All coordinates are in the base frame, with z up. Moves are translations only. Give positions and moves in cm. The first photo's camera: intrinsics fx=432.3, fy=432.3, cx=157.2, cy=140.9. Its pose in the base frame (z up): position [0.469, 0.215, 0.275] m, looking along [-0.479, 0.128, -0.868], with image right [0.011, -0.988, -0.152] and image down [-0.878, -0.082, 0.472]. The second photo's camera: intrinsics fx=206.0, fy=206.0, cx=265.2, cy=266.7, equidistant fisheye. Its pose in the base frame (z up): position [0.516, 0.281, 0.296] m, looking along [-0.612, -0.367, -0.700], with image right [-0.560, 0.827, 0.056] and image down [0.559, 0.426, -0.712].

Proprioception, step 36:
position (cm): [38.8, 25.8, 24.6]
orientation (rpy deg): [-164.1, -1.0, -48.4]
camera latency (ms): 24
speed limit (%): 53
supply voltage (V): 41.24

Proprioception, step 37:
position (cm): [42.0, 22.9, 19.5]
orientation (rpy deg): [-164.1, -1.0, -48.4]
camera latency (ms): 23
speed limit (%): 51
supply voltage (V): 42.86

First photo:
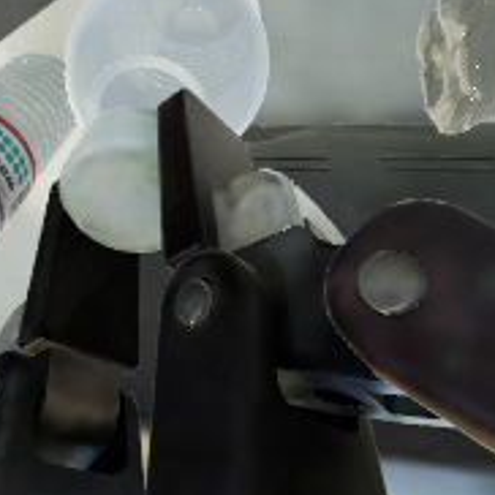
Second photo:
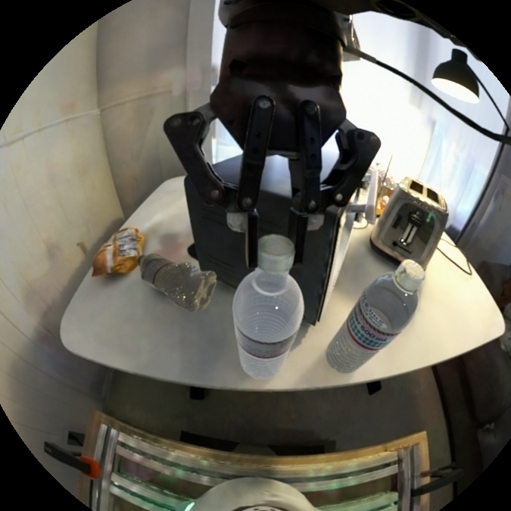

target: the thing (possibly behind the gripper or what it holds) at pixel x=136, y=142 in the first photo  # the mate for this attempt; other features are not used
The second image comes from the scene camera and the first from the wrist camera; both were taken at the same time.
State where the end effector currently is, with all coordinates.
[42.0, 22.9, 19.5]
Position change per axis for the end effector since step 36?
[3.2, -2.9, -5.1]
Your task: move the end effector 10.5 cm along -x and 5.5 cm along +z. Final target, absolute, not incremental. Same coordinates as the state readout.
[31.5, 22.9, 25.0]
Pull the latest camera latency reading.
23 ms
